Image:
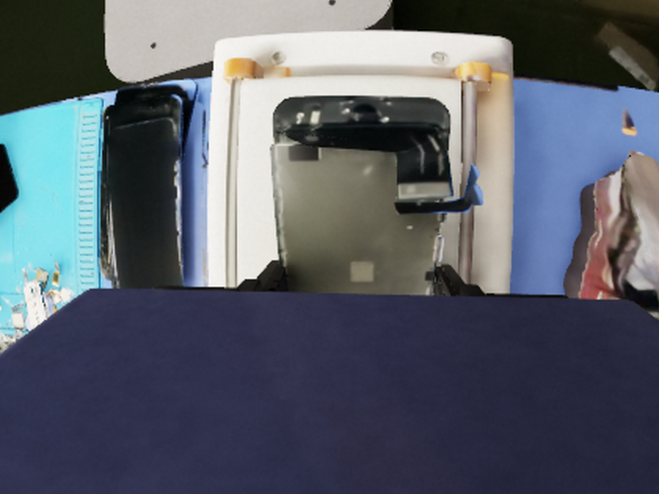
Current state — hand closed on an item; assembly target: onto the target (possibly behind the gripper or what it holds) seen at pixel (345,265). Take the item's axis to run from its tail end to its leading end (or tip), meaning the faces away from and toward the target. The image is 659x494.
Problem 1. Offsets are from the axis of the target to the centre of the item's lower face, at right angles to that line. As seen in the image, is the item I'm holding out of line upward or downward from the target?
upward

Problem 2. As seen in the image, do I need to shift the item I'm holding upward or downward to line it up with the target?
downward

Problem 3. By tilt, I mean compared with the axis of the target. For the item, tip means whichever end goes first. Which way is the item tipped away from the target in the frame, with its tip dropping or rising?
rising

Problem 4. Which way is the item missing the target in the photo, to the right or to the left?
It's missing it to the right.
